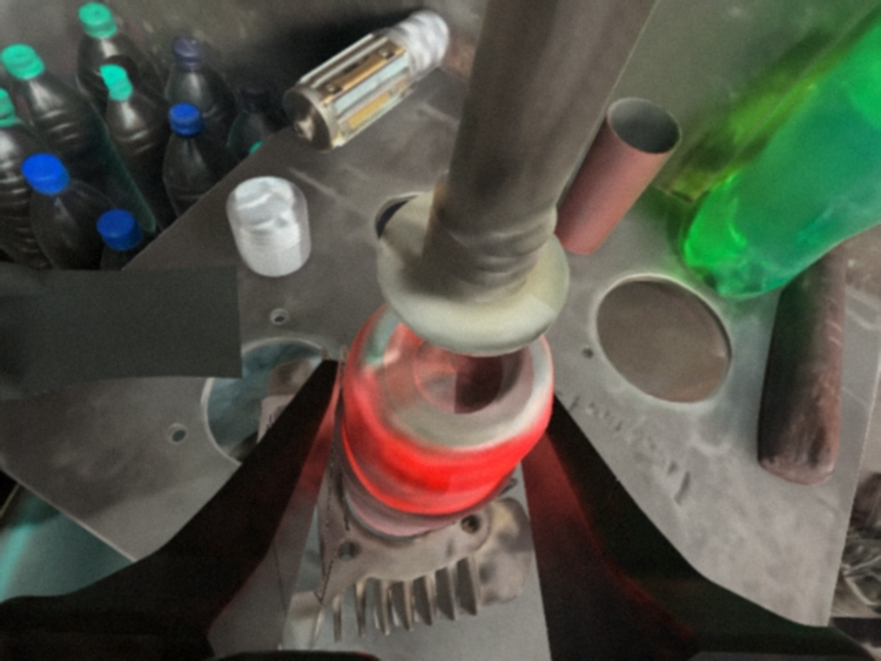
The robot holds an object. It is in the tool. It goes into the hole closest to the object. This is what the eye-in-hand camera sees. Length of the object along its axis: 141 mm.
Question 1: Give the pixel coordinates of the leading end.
(404, 475)

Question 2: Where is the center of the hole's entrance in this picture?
(401, 478)

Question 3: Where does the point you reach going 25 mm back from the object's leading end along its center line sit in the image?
(408, 465)

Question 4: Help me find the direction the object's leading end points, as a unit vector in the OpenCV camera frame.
[-0.13, 0.38, 0.92]

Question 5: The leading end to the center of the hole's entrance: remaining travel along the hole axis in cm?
Hard to tell when looking along the axis: about 0.00 to 1.70 cm. A side view would help.

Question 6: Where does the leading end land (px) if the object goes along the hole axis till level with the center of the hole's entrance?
(402, 478)

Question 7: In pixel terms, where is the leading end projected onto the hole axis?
(403, 475)

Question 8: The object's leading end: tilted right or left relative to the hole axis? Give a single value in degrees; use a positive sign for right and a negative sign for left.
1

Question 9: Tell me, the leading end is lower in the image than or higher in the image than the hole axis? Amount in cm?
0.01 cm higher

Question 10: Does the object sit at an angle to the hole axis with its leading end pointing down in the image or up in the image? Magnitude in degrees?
4 degrees up

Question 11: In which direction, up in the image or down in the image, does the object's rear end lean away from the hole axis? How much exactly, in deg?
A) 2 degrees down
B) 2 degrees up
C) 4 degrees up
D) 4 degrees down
D
